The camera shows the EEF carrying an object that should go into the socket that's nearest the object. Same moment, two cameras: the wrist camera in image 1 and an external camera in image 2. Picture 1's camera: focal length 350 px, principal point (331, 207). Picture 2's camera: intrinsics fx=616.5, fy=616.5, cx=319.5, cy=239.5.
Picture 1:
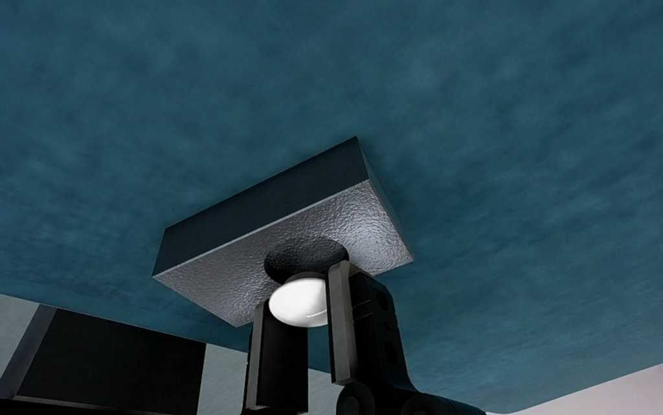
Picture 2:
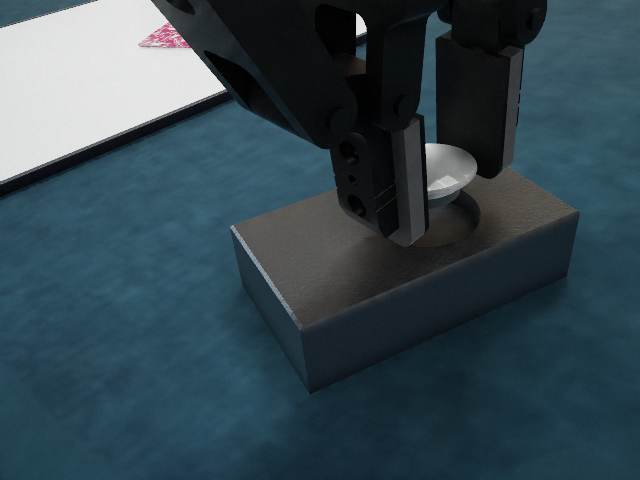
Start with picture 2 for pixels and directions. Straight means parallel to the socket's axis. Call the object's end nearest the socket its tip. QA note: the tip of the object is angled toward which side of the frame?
Right
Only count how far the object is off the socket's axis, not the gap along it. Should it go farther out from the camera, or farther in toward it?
Farther out from the camera, 2.6 mm.
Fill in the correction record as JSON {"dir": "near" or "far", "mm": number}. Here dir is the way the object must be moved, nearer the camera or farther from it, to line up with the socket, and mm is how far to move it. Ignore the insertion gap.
{"dir": "far", "mm": 2.6}
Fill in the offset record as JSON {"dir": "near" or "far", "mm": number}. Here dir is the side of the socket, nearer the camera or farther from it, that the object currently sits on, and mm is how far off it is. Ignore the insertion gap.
{"dir": "near", "mm": 2.6}
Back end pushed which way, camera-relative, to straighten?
Toward the camera.
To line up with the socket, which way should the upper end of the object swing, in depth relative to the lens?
Toward the lens
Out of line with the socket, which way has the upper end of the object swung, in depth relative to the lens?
Away from the lens
